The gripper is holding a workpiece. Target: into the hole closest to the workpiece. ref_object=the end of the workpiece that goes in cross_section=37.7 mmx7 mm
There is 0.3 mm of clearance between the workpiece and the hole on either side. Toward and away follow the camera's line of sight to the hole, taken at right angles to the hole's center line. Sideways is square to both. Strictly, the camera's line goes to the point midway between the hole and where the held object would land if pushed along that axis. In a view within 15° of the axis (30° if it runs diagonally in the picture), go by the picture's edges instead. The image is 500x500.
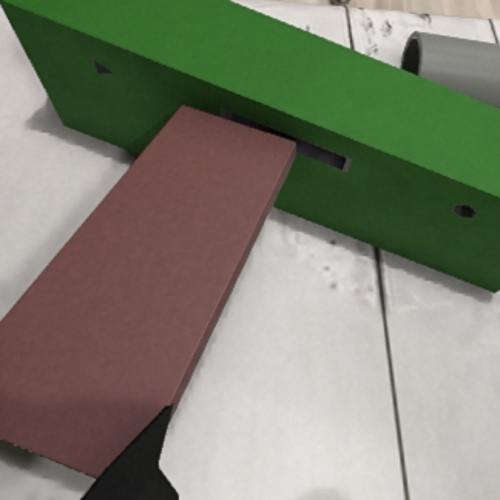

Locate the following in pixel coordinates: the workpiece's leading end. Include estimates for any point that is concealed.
(240, 129)
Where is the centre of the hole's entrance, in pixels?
(285, 140)
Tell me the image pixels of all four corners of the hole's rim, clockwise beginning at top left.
(225, 109), (346, 157), (342, 170), (225, 124)
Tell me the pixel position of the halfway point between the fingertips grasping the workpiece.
(86, 374)
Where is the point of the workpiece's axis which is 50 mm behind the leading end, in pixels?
(140, 284)
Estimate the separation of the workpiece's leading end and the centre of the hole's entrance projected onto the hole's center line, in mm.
1.8 mm
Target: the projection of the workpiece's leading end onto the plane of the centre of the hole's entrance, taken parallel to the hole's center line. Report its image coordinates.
(243, 125)
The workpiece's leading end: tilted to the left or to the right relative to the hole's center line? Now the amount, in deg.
right, 1 degree
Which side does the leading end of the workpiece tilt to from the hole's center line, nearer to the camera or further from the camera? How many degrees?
further, 1 degree
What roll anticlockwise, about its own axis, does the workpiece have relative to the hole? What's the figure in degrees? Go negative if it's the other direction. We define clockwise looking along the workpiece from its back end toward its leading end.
5
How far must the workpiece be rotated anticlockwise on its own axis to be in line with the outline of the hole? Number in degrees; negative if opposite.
-5
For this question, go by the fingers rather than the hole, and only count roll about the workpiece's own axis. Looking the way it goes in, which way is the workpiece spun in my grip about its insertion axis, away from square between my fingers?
Counterclockwise
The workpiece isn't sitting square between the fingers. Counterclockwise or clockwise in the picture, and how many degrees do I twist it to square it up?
Clockwise, 5°
